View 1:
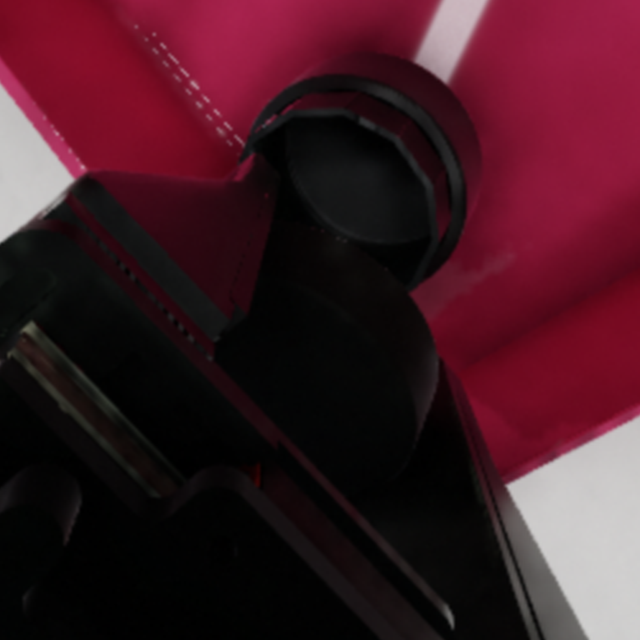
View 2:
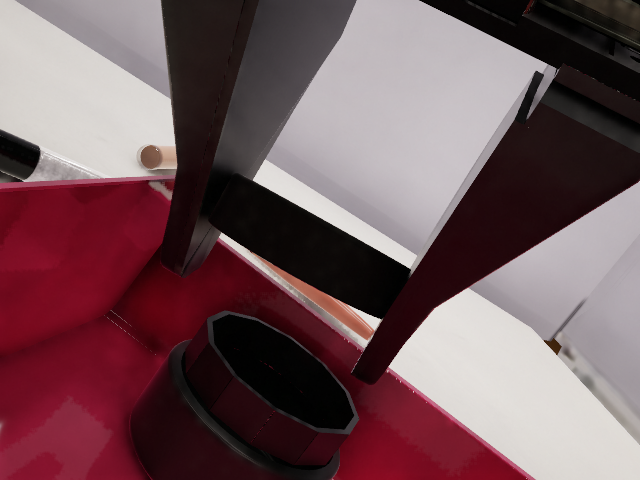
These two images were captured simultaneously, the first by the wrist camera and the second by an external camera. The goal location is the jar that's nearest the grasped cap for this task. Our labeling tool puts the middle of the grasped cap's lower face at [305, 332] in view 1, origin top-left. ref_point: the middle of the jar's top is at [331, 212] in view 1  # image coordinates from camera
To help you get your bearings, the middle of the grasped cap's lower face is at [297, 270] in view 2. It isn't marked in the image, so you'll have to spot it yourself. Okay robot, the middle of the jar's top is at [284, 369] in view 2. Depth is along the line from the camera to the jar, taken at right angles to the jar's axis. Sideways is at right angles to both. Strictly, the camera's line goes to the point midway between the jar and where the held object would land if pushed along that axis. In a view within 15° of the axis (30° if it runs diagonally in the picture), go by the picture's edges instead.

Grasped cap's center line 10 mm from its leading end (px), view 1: [281, 376]
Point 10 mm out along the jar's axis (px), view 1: [312, 236]
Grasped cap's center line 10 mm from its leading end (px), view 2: [318, 233]
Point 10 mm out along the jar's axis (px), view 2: [309, 335]
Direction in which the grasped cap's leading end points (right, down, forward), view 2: [-0.49, 0.87, 0.02]
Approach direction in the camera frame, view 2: [-0.57, 0.80, 0.20]
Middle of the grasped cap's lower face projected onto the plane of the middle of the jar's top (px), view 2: [254, 331]
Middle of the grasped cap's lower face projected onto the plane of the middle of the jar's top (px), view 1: [341, 279]

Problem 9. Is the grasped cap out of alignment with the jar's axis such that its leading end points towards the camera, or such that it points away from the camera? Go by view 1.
Towards

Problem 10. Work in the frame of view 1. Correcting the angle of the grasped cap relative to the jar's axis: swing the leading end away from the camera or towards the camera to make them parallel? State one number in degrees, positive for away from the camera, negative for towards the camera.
12

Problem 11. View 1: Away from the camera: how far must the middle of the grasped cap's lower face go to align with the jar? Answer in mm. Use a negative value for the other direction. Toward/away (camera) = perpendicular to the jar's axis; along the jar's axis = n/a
-10.3

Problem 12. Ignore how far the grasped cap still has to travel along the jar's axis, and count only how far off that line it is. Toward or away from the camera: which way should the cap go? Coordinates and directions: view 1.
Toward the camera

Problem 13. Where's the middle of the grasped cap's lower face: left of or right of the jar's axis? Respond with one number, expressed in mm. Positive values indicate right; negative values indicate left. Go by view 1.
8.7

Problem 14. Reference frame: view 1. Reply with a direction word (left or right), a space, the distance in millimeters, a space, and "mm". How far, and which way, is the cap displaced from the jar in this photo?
right 8.7 mm

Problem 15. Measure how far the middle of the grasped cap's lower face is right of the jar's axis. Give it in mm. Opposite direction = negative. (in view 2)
-10.8

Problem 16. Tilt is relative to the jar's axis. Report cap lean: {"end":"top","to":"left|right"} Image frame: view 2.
{"end":"top","to":"left"}
